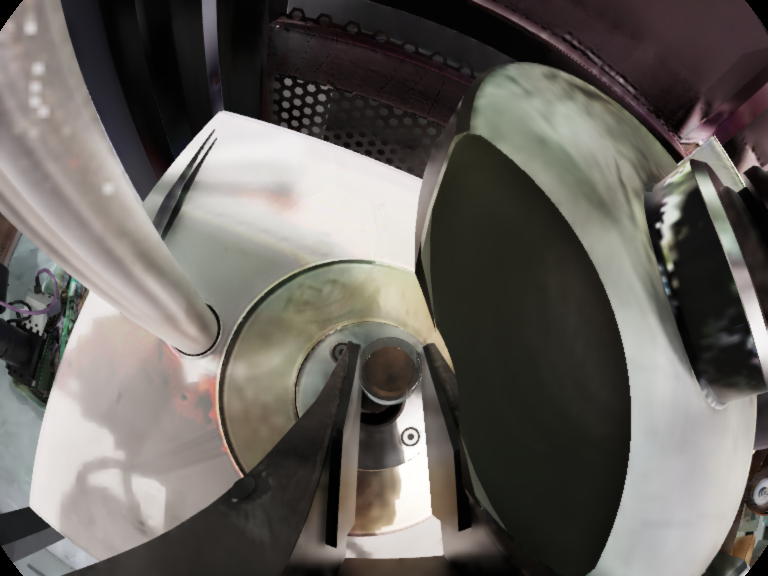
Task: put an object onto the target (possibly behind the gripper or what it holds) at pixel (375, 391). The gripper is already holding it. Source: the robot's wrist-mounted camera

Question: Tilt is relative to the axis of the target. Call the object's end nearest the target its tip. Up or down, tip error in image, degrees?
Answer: Down 9°
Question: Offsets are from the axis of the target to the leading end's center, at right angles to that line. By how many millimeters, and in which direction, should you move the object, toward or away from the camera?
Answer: 6.1 mm toward the camera
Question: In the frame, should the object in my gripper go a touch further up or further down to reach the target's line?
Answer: down
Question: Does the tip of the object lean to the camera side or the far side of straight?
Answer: It leans to the far side, by 13°.
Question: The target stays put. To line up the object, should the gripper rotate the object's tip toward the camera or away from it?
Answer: Rotate the tip 13° toward the camera.
